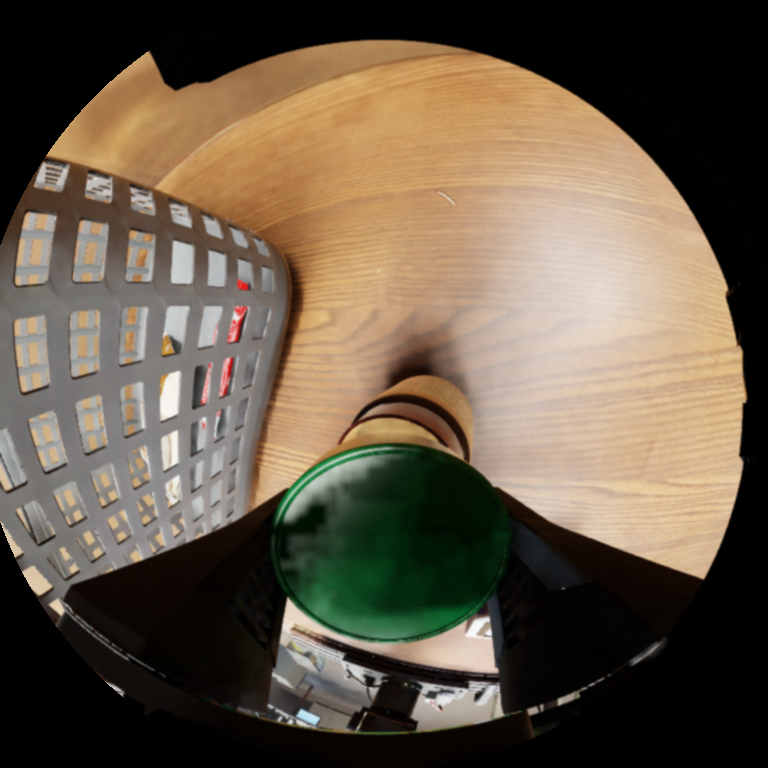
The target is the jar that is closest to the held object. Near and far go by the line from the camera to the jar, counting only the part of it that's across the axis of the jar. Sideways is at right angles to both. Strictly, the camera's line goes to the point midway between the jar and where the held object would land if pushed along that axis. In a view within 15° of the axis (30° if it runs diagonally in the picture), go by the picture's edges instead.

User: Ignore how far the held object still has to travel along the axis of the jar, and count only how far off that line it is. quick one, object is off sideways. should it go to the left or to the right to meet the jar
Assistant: to the left
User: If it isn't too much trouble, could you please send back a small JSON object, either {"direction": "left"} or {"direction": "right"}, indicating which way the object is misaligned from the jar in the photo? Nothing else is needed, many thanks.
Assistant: {"direction": "right"}
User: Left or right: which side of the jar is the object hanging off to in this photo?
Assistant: right
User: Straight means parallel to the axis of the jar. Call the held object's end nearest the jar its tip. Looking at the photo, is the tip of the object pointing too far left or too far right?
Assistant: It's pointing too far left.
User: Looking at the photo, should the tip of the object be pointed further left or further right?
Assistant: It should be pointed further right.
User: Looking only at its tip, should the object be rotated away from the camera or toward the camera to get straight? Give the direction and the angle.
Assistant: Toward the camera, 22°
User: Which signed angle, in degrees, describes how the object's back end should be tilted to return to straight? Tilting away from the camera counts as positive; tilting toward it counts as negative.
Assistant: +22°
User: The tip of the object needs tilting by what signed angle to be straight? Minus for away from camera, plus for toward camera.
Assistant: +22°
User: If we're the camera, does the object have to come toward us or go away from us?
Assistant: away from us
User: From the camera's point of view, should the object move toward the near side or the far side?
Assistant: Toward the far side.
